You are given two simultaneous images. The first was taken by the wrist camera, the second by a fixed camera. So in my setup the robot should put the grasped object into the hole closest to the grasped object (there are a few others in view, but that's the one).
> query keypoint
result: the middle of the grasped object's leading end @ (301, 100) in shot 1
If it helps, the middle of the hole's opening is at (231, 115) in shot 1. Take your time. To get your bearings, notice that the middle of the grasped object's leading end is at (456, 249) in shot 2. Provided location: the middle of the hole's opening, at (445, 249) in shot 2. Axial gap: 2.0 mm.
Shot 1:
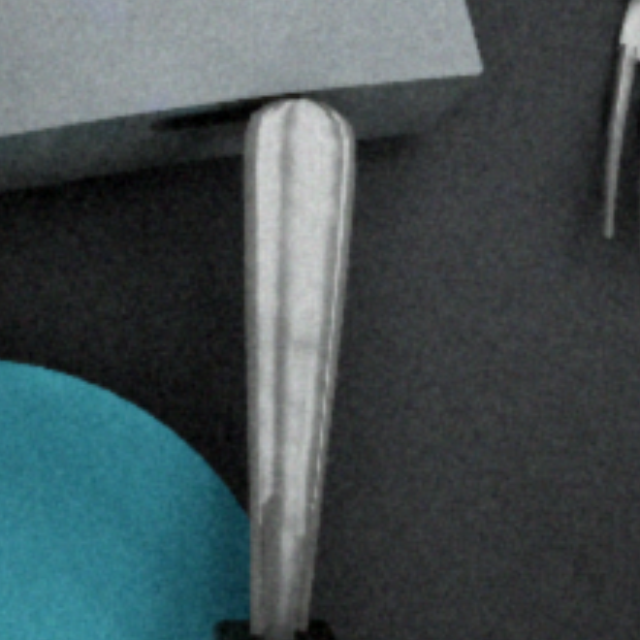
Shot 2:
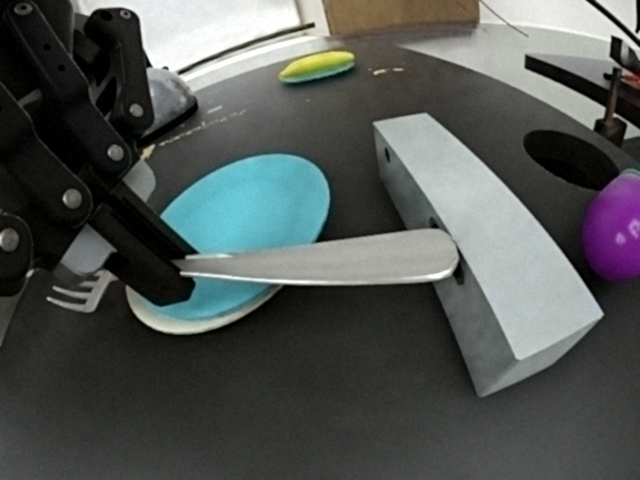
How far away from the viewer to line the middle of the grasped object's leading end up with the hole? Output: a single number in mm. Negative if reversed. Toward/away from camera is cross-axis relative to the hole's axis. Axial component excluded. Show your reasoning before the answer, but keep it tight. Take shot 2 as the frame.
Shot 2: leading end at (456, 249), hole at (445, 249)
Shot 1: leading end at (301, 100), hole at (231, 115)
Let g be the gap along the axis, d the offset away from shot 2's camera, and s the offset downward in shot 2
s ≈ 0.8 mm
In shot 2 it looks -2.5 mm out along the axis: 0.94 g + 0.34 d = -2.5
In shot 1 it looks 10.2 mm across the axis (right is positive): -0.76 d + 0.65 s = 10.2
Solving: g = 1.9 mm, d = -12.7 mm
Answer: 12.7

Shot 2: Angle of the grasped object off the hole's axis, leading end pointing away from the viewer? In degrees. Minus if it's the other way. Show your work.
If it were straight, the grasped object would be seen about 68° from end-on
It's seen about 78° from end-on
Its tail end leans 78 - 68 = 10° away from the viewer, so its leading end points toward the viewer
Answer: -10

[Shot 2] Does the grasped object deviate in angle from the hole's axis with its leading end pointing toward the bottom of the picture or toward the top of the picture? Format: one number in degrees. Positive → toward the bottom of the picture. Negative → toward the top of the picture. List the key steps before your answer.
Leading end at (456, 249)
50 mm back along its center line: (259, 268)
If it were straight, that would be at (249, 299)
The difference has a component of 29.8 px toward the top of the picture
At about 3.99 px/mm, that's 29.8 / 3.99 = 7.5 mm
Its tail end leans asin(7.5 / 50) = 9° that way, so its leading end points toward the bottom of the picture
Answer: 9
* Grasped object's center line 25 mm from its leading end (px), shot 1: (296, 273)
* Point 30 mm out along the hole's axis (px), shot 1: (271, 311)
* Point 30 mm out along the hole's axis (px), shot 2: (341, 276)
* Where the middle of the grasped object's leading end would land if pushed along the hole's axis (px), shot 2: (463, 247)
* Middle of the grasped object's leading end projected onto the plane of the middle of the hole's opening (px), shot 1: (298, 87)

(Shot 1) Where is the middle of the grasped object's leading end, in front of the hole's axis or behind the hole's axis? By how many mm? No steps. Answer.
7.4 mm in front

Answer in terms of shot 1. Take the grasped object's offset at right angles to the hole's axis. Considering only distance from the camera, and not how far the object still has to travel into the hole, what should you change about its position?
Move it farther from the camera
